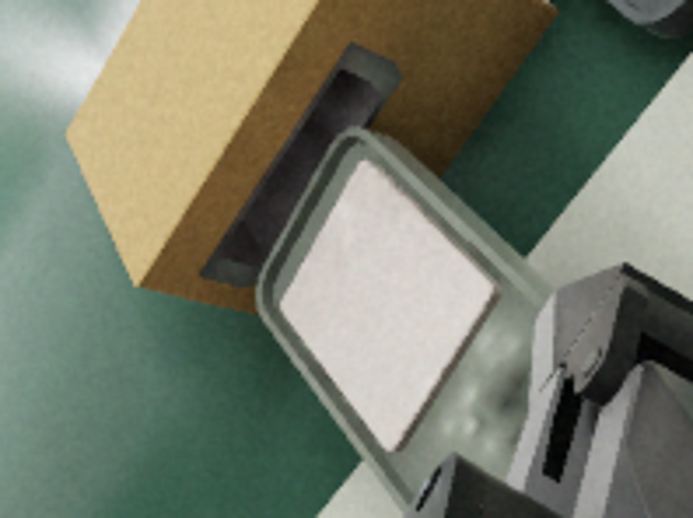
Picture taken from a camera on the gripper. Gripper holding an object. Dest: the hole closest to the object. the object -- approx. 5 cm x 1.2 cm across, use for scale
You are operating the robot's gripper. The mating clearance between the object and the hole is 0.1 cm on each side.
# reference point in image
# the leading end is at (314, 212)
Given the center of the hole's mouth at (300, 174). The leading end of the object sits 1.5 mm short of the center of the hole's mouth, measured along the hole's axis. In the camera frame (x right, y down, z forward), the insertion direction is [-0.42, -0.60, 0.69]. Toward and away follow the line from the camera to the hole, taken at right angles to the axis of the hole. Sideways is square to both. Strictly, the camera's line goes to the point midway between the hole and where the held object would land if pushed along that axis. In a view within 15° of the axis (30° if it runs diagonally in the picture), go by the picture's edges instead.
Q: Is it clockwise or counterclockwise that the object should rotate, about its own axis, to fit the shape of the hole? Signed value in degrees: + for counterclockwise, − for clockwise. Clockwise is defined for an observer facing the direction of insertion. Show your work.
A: Across its leading end, its midline runs from (273, 286) to (357, 135)
Matched to the hole, that would run from (270, 285) to (360, 136)
So it's rolled about 2° counterclockwise
Answer: -2
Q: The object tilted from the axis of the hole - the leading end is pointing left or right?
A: Left
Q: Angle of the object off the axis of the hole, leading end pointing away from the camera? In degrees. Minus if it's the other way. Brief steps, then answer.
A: Leading end at (314, 212)
50 mm back along its center line: (429, 343)
If it were straight, that would be at (414, 358)
The difference has a component of 3.2 px toward the camera
At about 3.05 px/mm, that's 3.2 / 3.05 = 1.0 mm
Its tail end leans asin(1.0 / 50) = 1° that way, so its leading end points away from the camera
Answer: 1
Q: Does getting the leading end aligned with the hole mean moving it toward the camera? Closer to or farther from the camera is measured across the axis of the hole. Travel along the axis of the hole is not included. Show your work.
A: Leading end at (314, 212), hole at (300, 174)
Gap along the axis ≈ 1.5 mm
Pushed straight in, it lands at (312, 208)
Its miss has a component of 34.5 px away from the camera
Scale that way ≈ 3.23 px/mm
Offset = 34.5 / 3.23 = 10.7 mm
Answer: Yes
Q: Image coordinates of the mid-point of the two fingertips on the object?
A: (529, 470)
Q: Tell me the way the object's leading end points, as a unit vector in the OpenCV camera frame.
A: [-0.48, -0.53, 0.70]
